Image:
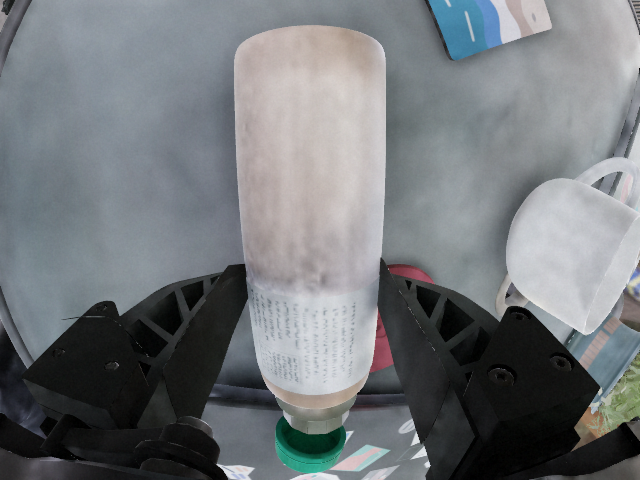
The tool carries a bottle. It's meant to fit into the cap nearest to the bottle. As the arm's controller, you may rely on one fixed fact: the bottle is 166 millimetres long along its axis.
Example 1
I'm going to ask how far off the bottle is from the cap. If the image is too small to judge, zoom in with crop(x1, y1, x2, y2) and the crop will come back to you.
crop(120, 130, 470, 480)
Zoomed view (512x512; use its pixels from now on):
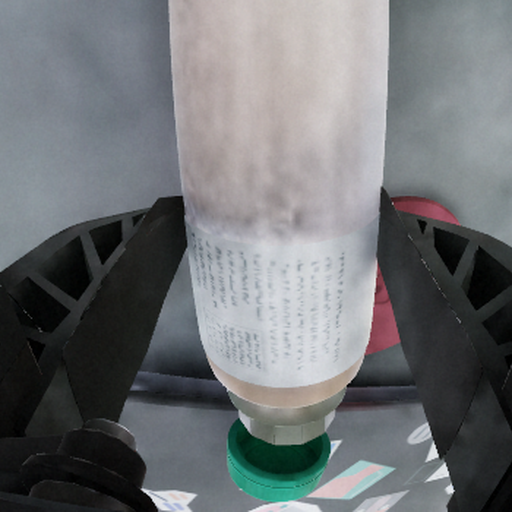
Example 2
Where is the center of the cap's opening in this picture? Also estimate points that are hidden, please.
[279, 441]
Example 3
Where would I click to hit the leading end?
[287, 408]
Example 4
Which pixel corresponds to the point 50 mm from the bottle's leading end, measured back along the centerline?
[283, 301]
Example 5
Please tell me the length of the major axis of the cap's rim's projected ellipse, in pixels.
87 px
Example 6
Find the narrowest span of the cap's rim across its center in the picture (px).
62 px
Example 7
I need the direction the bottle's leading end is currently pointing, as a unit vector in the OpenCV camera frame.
[0.01, 0.95, 0.31]
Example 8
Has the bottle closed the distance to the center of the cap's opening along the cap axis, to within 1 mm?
no
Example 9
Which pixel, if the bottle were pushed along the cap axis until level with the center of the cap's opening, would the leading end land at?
[280, 441]
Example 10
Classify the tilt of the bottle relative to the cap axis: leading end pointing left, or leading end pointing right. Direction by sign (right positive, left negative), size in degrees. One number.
+8
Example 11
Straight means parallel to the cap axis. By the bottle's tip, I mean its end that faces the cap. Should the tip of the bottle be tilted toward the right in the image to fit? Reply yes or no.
no
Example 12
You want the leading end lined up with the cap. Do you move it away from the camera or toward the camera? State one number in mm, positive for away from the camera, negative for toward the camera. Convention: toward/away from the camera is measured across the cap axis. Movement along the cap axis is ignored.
+0.2
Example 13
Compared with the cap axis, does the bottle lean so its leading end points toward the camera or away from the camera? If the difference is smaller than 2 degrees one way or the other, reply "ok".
away
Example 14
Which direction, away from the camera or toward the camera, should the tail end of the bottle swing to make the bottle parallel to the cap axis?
away
